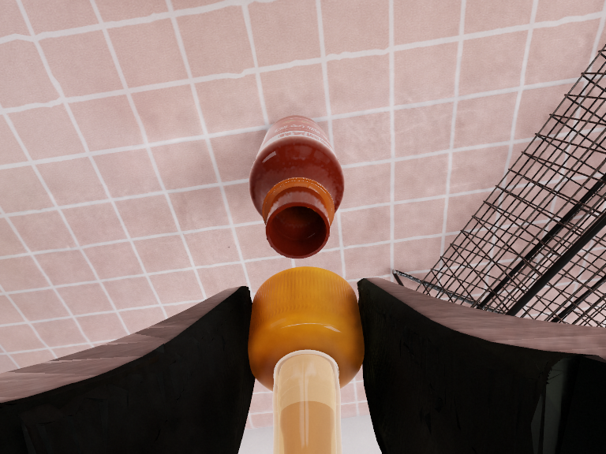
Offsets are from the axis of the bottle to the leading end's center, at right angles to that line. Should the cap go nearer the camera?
Yes
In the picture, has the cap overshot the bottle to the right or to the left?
It has overshot to the right.
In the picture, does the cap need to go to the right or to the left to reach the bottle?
It needs to go to the left.
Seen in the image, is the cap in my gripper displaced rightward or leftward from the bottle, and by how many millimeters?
Rightward, 1.6 mm
